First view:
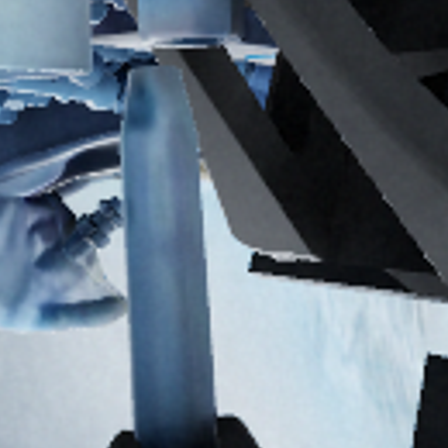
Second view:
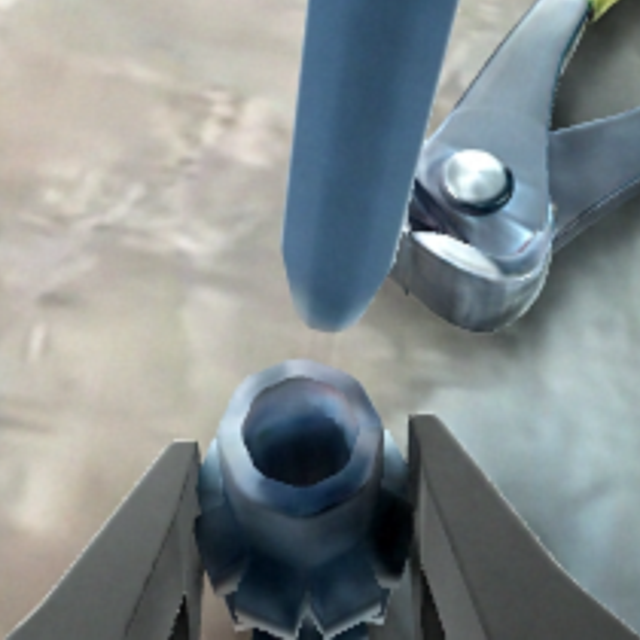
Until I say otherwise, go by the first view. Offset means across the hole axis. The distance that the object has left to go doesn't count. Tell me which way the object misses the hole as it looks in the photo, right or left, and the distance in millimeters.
Left, 5 millimeters
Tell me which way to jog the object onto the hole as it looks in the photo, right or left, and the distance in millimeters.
Right, 5 millimeters
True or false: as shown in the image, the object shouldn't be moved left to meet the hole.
True
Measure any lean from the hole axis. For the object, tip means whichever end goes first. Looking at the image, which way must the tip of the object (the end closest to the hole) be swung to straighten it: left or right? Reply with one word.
right
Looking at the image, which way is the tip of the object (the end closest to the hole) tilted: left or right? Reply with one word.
left
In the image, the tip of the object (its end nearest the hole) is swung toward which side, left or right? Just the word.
left
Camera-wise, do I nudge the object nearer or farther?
farther
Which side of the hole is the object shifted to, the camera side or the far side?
The camera side, 9 mm.
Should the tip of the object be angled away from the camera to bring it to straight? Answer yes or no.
no
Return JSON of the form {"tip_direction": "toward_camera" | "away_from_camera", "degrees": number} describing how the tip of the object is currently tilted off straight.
{"tip_direction": "away_from_camera", "degrees": 6}
